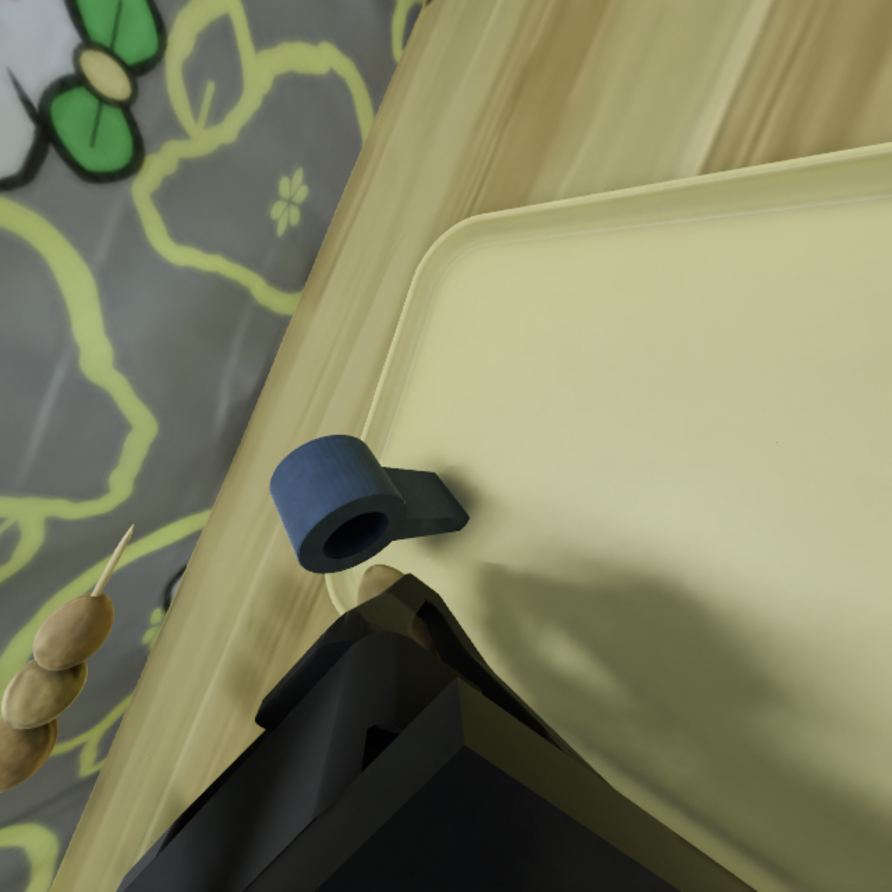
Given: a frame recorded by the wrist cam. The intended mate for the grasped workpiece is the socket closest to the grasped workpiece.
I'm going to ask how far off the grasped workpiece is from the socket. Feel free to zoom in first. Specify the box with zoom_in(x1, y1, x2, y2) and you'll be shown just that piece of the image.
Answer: zoom_in(280, 470, 420, 610)
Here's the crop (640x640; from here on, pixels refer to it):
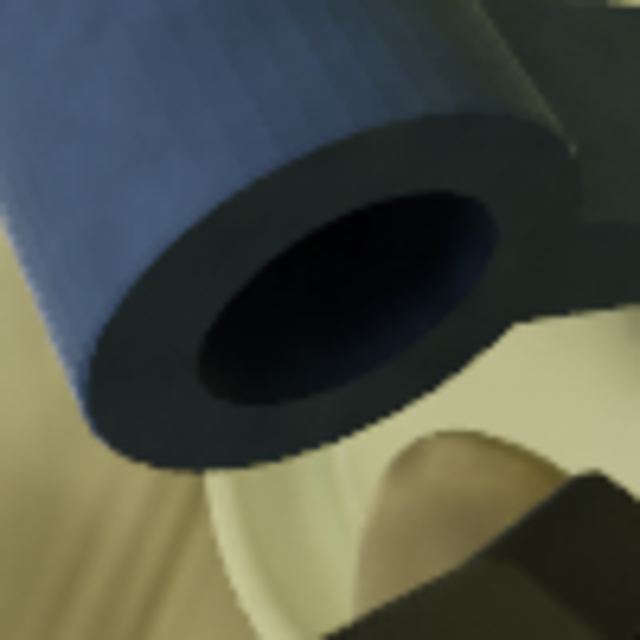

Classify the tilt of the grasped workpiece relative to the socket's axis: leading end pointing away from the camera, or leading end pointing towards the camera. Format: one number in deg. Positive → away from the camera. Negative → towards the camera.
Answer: -4

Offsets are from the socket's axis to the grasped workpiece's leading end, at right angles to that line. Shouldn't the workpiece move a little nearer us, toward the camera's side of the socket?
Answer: Yes

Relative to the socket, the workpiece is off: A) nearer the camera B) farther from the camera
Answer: B

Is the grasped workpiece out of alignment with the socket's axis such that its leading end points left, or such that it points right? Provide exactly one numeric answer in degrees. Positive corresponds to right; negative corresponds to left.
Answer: 2
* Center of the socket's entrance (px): [351, 299]
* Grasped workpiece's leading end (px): [416, 443]
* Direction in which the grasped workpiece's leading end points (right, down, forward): [-0.51, -0.69, 0.51]
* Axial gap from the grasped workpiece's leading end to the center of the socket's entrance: 11.3 mm
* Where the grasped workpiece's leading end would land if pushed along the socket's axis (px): [355, 330]
